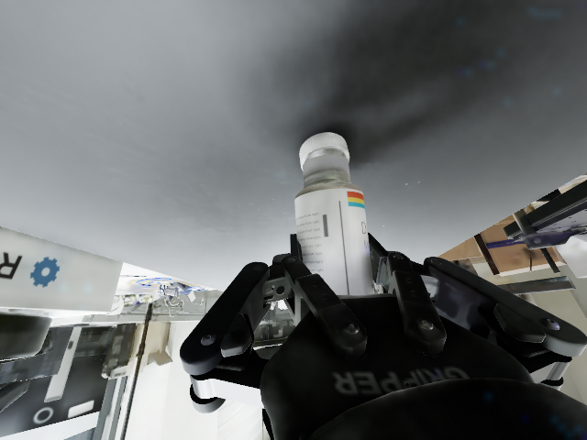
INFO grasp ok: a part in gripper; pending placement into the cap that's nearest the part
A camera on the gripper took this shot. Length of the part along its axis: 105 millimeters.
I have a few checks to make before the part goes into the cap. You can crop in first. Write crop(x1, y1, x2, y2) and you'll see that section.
crop(220, 70, 490, 340)
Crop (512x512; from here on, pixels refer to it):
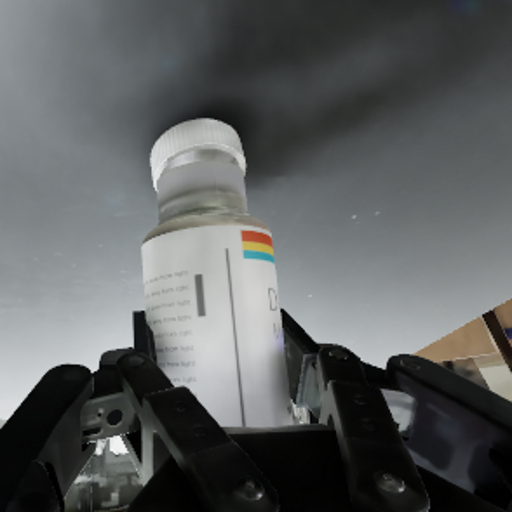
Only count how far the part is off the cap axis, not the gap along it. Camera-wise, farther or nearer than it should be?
Nearer
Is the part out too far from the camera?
No
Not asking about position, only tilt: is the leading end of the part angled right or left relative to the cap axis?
right
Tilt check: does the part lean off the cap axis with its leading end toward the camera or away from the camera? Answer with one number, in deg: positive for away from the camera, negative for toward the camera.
-15
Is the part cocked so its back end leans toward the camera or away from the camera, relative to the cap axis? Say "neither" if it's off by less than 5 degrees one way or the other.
away
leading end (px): (199,180)
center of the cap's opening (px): (199,178)
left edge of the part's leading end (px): (157,186)
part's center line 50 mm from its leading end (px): (210,302)
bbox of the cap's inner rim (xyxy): [158, 148, 240, 202]
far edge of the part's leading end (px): (203,195)
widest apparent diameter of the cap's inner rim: 83 px
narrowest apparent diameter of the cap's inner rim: 52 px
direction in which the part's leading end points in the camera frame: [-0.06, -0.98, 0.16]
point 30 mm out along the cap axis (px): (210,237)
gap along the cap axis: 8 mm
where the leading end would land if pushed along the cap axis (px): (196,165)
